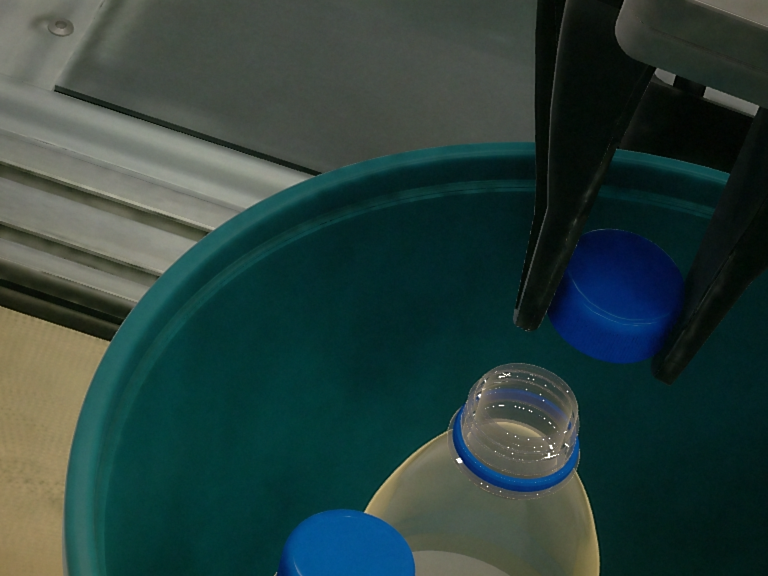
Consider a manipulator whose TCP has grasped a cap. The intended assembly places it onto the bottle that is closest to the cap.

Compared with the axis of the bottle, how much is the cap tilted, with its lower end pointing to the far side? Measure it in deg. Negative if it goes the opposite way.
+4
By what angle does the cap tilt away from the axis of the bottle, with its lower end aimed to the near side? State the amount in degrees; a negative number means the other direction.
-4
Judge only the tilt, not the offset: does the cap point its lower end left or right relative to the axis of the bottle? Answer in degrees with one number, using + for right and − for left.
-5
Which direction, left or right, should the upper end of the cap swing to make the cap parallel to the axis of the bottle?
left
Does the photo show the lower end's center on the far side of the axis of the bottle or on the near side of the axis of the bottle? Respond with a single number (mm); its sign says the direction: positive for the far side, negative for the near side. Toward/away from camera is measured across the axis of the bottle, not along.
+8.8
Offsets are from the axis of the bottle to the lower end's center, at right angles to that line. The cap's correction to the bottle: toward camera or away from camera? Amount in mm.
Toward camera, 8.8 mm.
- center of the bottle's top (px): (527, 401)
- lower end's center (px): (608, 310)
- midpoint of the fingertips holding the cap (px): (597, 355)
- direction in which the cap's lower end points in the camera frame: [-0.23, 0.62, 0.75]
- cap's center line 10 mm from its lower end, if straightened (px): (618, 280)
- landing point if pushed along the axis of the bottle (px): (581, 390)
